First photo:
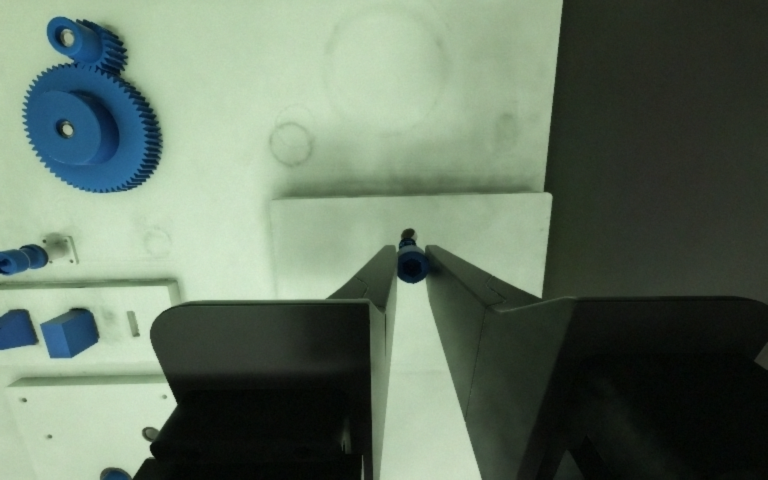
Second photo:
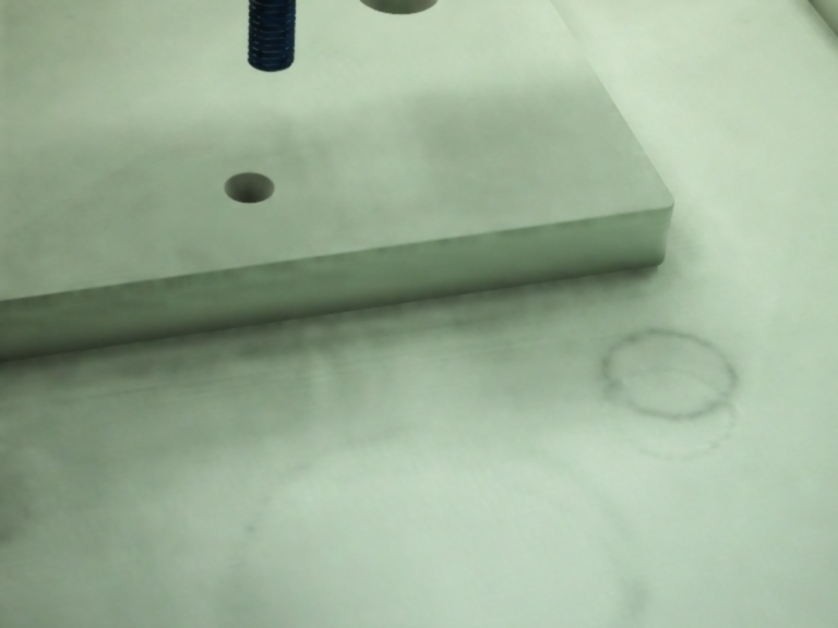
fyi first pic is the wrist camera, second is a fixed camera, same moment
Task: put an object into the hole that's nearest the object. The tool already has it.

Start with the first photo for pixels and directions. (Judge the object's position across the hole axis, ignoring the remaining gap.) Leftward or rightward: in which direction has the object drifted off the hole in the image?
Leftward
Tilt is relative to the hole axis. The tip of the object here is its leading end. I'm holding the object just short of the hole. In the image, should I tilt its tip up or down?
Down
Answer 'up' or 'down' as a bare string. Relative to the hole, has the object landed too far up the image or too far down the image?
up
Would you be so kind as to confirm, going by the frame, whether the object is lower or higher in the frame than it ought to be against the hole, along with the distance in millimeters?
Higher, 2.1 mm
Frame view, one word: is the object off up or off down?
up
